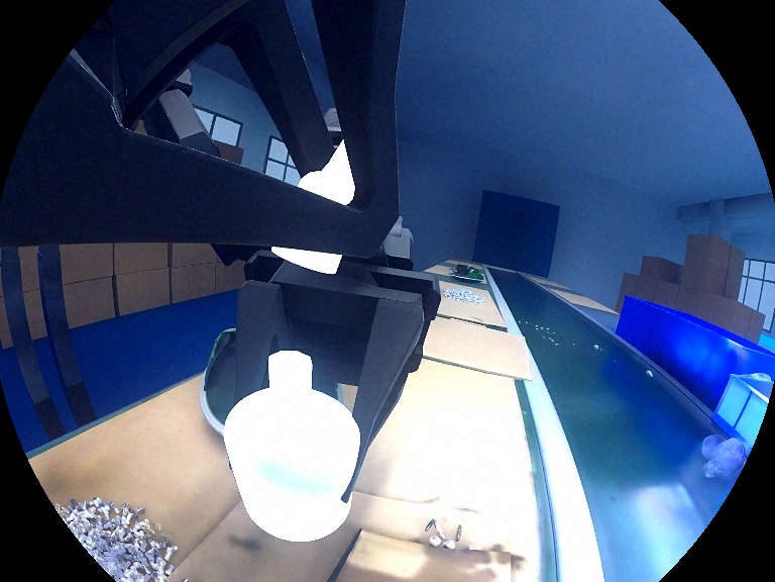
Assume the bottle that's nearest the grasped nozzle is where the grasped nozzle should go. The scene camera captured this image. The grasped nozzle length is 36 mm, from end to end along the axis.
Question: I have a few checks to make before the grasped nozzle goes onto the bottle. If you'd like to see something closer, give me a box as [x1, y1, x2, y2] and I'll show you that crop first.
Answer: [140, 100, 470, 430]
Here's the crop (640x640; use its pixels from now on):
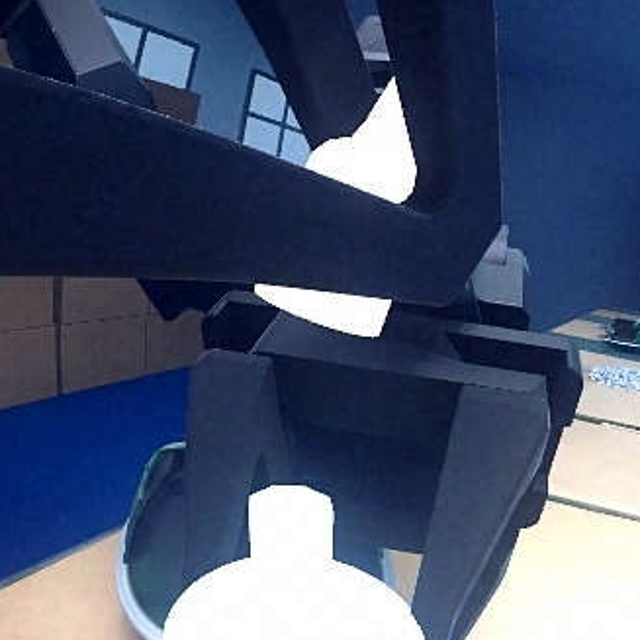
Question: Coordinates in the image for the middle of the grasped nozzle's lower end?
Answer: [316, 311]
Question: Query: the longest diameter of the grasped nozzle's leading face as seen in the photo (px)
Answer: 133 px
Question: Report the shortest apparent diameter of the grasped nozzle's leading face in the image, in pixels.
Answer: 20 px
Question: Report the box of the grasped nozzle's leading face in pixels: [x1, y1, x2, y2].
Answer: [254, 287, 378, 337]
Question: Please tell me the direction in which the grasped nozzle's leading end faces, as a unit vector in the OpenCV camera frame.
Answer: [-0.38, 0.91, 0.14]
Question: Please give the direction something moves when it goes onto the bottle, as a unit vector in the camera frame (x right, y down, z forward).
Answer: [-0.15, 0.97, 0.21]
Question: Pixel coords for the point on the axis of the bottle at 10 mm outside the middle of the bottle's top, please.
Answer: [292, 441]
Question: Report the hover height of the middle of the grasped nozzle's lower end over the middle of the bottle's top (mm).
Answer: 28.7 mm
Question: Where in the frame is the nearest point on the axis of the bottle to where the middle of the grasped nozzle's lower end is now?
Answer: [301, 307]
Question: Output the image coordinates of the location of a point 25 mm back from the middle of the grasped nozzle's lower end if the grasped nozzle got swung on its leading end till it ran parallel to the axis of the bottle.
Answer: [344, 116]
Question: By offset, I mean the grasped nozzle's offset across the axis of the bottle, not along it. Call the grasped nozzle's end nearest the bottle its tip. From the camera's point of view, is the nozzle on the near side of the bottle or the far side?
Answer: The near side.
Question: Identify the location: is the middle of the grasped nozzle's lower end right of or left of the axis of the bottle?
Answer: right
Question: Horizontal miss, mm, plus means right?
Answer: 2.1 mm
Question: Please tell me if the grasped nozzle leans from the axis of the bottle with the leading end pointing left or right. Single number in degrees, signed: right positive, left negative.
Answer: -14.5
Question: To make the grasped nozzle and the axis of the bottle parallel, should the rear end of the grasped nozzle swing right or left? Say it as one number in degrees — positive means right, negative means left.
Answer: -14.5
